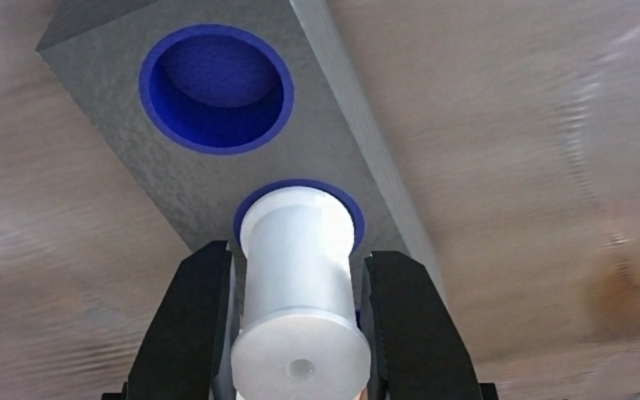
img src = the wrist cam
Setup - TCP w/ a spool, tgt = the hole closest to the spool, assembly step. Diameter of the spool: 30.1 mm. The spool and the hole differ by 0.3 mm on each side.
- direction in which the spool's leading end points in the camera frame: [-0.04, -0.54, 0.84]
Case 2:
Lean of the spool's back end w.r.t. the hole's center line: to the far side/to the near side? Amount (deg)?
near side, 9°
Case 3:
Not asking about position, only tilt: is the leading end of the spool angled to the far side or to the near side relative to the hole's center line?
far side
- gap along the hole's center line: 2.4 mm
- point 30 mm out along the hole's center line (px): (299, 316)
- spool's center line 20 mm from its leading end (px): (298, 281)
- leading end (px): (297, 233)
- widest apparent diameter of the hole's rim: 114 px
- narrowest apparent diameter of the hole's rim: 82 px
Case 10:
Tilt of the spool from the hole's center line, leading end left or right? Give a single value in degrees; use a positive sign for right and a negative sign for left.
-1
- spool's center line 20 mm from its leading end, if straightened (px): (297, 290)
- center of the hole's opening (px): (299, 229)
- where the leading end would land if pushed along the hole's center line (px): (297, 227)
